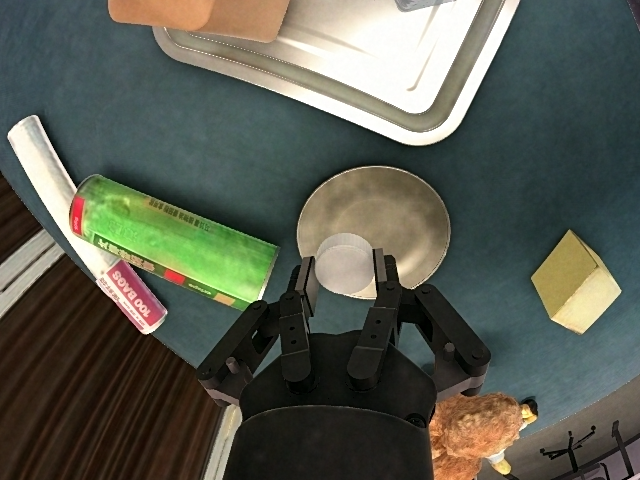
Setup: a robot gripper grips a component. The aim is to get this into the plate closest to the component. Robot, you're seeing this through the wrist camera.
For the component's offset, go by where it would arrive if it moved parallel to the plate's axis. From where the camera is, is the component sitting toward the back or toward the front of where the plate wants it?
front
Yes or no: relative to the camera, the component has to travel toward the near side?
No
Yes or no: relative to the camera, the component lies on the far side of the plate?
No
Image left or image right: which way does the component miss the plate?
Image left
